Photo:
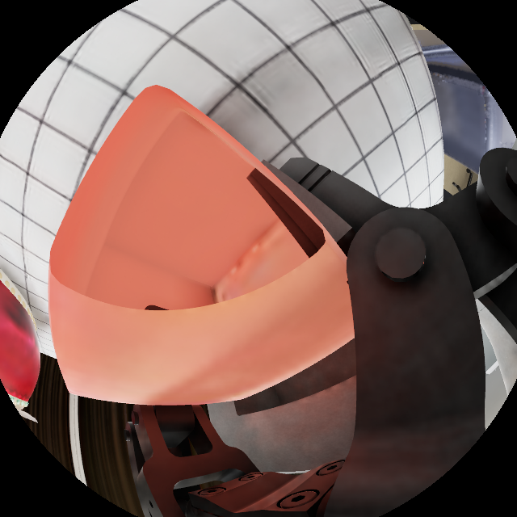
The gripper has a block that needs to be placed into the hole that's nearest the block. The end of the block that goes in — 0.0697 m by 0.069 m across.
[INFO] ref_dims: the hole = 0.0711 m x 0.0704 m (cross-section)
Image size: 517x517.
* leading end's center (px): (271,298)
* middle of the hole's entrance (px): (272,321)
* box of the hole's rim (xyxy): [214, 220, 390, 416]
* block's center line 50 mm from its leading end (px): (163,256)
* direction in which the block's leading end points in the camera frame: [0.66, 0.37, 0.65]
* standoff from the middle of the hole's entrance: 2 mm
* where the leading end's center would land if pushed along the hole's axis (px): (274,299)
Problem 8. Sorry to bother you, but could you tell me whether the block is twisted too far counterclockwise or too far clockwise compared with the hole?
Counterclockwise
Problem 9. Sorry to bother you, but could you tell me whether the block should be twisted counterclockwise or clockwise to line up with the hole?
Clockwise
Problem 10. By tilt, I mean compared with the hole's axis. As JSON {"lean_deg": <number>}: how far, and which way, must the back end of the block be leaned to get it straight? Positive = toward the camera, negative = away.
{"lean_deg": -1.6}
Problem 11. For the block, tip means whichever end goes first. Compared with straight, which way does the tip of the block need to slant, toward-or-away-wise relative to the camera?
Toward the camera
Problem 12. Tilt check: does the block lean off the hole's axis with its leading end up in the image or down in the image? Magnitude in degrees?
up, 1.2°
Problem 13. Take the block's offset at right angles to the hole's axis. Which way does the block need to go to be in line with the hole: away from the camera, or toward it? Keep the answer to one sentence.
It needs to go toward the camera.
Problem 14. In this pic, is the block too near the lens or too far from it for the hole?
Too far
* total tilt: 2.0°
